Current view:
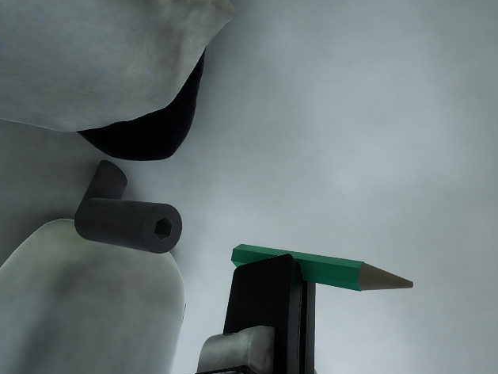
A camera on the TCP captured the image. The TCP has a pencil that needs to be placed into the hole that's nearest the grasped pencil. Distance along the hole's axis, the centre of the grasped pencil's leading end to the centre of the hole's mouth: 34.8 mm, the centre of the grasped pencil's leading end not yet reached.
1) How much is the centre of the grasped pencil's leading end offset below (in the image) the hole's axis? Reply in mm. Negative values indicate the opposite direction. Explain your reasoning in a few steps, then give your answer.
Leading end at (237, 255), hole at (163, 228)
Gap along the axis ≈ 34.8 mm
Pushed straight in, it lands at (173, 244)
Its miss has a component of 14.0 px toward the bottom of the picture
Scale that way ≈ 2.56 px/mm
Offset = 14.0 / 2.56 = 5.5 mm
So: +5.5
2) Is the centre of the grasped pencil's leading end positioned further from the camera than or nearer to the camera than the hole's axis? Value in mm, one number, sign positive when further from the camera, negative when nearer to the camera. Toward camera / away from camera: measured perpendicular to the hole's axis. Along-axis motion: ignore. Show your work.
Leading end at (237, 255), hole at (163, 228)
Gap along the axis ≈ 34.8 mm
Pushed straight in, it lands at (173, 244)
Its miss has a component of 12.9 px further from the camera
Scale that way ≈ 1.95 px/mm
Offset = 12.9 / 1.95 = 6.6 mm
So: +6.6
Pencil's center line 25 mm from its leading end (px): (296, 265)
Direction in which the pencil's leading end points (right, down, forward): [-0.80, 0.01, 0.60]
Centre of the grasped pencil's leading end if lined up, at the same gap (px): (228, 237)
